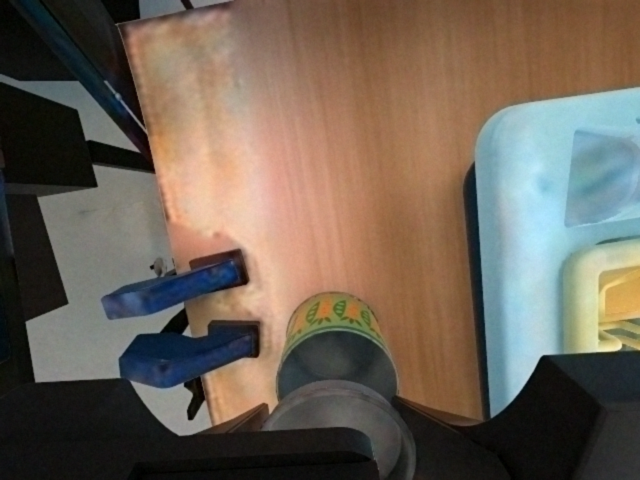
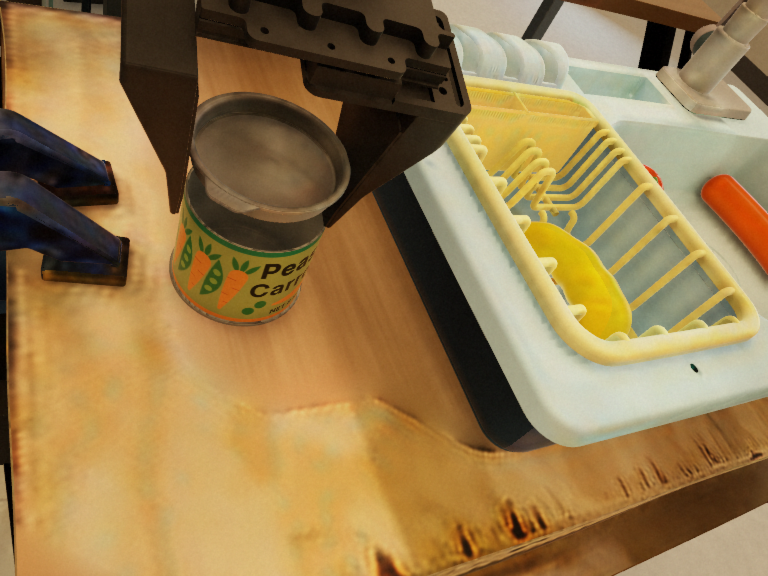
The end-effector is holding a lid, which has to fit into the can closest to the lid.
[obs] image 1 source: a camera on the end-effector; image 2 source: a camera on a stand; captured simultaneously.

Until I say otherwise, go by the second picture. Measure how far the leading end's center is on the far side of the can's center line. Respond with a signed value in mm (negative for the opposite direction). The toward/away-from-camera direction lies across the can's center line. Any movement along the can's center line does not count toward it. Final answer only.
-8
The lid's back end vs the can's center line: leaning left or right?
Right
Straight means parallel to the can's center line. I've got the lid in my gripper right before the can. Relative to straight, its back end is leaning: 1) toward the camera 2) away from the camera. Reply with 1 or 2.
1
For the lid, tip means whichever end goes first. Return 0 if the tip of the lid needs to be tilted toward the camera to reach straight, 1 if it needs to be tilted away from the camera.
0
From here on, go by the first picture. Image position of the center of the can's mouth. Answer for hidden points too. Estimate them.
(337, 386)
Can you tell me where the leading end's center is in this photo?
(333, 440)
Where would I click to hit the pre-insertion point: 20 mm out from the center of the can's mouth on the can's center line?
(339, 416)
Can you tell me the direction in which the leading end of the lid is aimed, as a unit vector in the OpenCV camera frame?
[-0.01, -0.19, 0.98]
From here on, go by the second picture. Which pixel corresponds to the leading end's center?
(266, 165)
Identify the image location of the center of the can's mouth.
(259, 197)
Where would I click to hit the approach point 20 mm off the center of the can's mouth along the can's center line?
(269, 163)
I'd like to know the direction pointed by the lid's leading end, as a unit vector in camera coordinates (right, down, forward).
[-0.39, 0.56, 0.74]
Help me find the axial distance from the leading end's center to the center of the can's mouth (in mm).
25 mm
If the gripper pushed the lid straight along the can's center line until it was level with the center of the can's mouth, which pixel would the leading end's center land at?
(254, 208)
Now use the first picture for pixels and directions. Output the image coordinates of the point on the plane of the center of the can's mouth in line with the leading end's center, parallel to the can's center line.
(331, 399)
